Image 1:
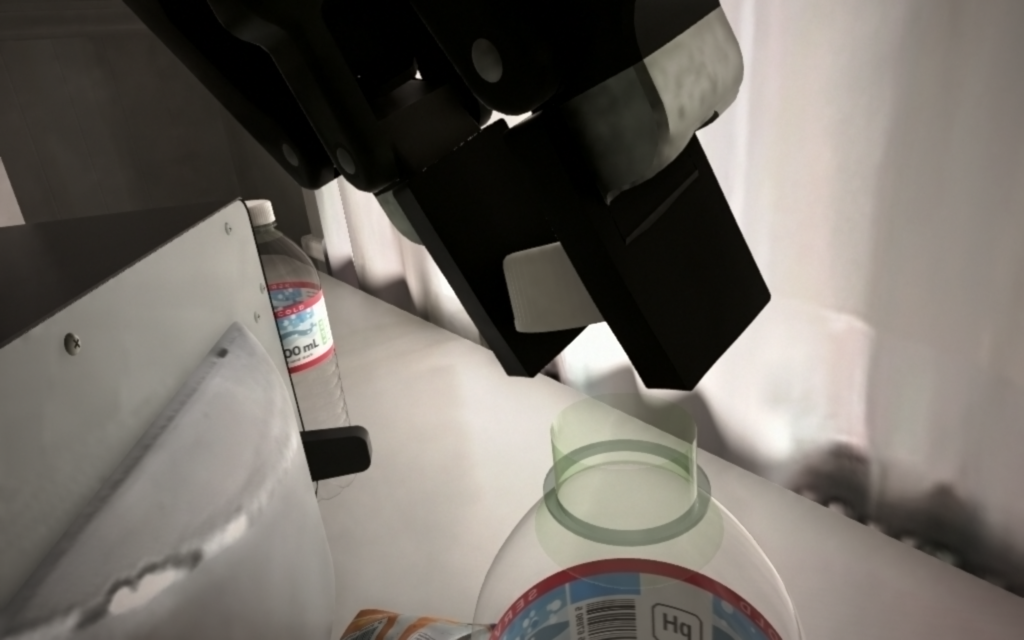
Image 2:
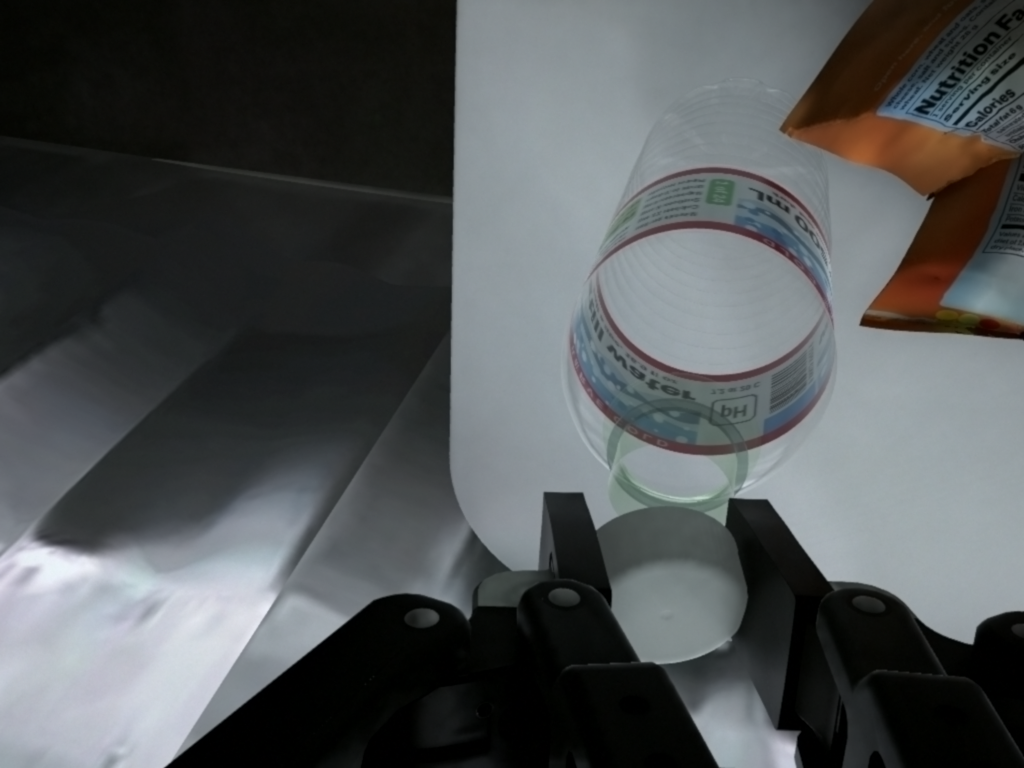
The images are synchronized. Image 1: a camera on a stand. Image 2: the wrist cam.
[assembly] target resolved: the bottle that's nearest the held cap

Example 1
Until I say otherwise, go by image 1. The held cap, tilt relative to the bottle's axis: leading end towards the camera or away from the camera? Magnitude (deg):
Towards, 13.5°

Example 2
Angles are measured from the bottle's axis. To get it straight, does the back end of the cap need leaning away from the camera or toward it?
Toward the camera

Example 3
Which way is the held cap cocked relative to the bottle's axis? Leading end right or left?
Right

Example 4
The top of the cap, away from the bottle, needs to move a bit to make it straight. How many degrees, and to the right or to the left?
9.5° to the right

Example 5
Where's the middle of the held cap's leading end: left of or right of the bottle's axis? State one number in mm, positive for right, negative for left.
-1.9

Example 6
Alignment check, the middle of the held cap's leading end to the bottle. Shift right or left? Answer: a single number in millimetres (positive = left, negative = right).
-1.9

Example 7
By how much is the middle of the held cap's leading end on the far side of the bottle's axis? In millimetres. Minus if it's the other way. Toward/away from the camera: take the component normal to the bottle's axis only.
-1.5

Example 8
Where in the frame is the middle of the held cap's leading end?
(604, 308)

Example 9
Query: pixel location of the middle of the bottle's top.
(624, 482)

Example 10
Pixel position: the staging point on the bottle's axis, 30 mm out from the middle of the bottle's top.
(618, 320)

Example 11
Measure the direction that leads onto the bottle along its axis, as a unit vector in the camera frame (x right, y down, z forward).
[0.10, 0.93, 0.36]

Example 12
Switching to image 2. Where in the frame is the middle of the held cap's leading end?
(657, 563)

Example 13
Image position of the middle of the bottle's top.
(675, 460)

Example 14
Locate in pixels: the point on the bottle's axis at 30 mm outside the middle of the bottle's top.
(655, 562)

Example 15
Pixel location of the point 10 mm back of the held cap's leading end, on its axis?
(665, 609)

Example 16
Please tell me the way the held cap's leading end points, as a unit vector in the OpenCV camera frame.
[-0.02, -0.60, 0.80]

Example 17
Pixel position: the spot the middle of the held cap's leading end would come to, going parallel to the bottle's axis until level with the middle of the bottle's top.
(679, 451)

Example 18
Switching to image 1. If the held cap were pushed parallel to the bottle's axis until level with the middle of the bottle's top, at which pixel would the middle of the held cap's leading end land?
(613, 487)

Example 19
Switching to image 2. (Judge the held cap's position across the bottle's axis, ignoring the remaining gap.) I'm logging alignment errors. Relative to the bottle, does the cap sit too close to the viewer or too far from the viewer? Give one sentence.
It sits too close to the viewer.
